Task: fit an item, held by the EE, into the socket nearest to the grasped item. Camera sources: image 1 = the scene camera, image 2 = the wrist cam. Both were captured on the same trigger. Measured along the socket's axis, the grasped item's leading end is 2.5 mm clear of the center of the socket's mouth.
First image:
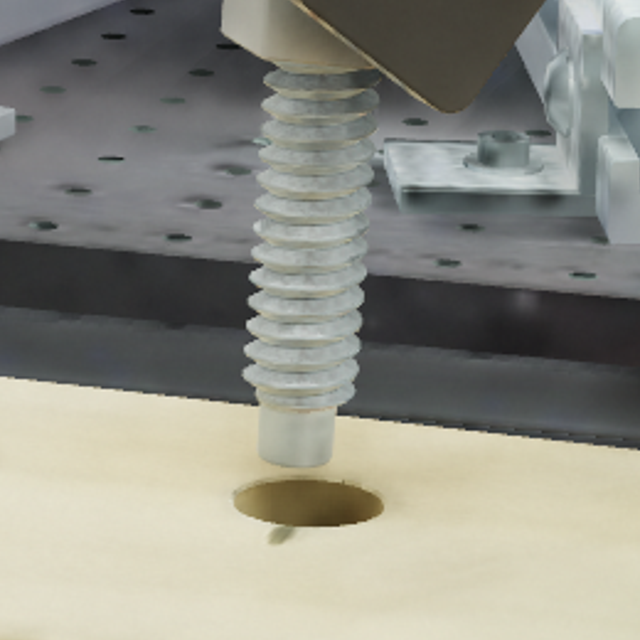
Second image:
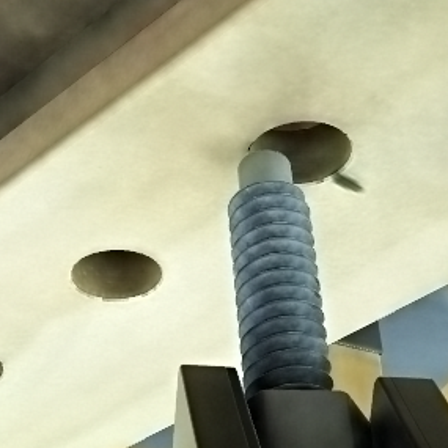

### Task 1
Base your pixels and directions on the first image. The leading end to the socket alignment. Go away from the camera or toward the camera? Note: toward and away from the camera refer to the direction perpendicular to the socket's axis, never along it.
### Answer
Toward

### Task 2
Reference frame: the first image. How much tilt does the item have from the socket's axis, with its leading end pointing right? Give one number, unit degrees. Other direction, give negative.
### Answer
-2

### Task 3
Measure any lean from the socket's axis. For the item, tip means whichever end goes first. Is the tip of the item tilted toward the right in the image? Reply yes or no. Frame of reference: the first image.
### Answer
no
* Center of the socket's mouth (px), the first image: (309, 501)
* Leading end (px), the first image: (294, 458)
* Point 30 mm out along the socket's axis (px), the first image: (320, 199)
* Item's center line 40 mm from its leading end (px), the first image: (324, 55)
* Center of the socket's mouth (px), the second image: (299, 155)
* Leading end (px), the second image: (263, 164)
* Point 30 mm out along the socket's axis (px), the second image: (321, 339)
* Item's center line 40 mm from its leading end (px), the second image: (291, 418)
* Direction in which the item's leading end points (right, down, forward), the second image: [0.00, -0.78, 0.63]
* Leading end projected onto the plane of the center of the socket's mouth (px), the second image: (262, 151)
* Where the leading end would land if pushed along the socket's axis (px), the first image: (293, 482)
